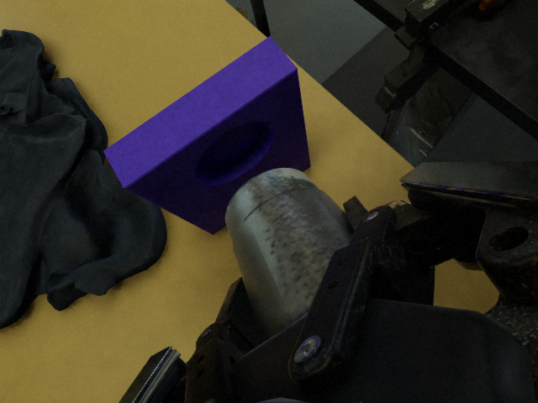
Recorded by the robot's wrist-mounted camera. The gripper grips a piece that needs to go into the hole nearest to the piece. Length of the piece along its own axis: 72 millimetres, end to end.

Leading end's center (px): (268, 202)
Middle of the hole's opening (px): (236, 155)
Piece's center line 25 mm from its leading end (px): (291, 239)
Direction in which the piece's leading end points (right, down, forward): [-0.43, -0.69, 0.58]
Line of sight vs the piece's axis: 54°
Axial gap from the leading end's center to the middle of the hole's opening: 35 mm
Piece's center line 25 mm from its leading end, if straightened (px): (296, 242)
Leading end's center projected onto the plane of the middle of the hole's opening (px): (232, 152)
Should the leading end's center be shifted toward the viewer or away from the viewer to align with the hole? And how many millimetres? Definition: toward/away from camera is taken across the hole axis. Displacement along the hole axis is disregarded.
6 mm away
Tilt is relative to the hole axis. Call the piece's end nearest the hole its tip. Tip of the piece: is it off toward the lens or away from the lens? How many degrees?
Away from the lens, 18°
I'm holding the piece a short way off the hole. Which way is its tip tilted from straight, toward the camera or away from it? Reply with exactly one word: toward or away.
away
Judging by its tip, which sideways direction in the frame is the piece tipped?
Right
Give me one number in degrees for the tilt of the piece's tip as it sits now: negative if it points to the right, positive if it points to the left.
-2°
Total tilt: 18°
